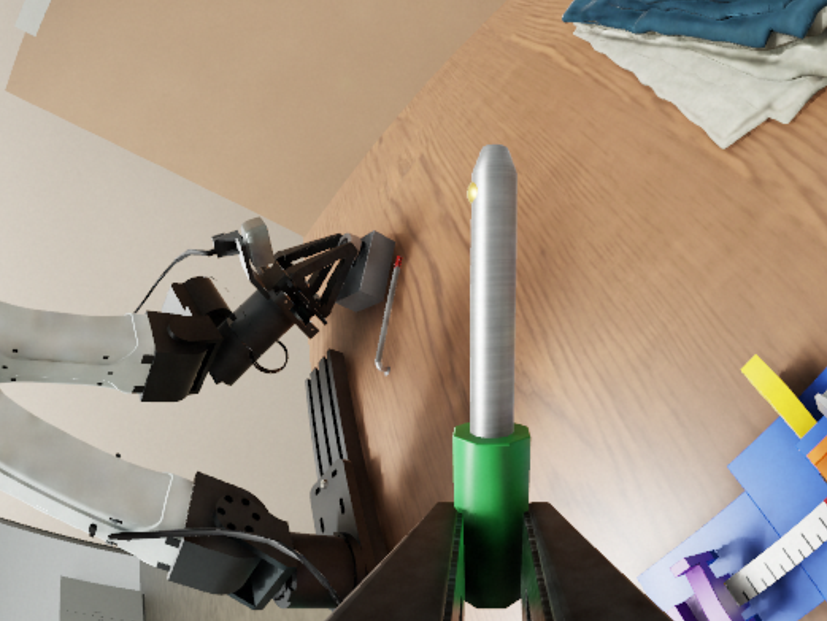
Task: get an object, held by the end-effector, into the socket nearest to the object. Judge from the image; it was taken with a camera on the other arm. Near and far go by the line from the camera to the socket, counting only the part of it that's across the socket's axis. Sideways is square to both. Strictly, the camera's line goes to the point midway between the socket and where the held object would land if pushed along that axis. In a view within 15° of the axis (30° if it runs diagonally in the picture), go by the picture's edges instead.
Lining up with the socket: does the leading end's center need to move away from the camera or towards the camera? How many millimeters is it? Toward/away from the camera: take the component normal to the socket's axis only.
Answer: Hard to tell from this view: probably between 16.0 mm towards and 3.0 mm away. A closer look or another angle would help.
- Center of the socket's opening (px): (357, 253)
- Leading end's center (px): (353, 249)
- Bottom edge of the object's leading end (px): (348, 261)
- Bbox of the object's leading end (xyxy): [346, 236, 361, 262]
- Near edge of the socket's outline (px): (362, 256)
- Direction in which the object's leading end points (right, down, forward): [0.64, 0.19, 0.75]
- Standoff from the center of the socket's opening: 6.5 mm
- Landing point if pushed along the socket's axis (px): (358, 251)
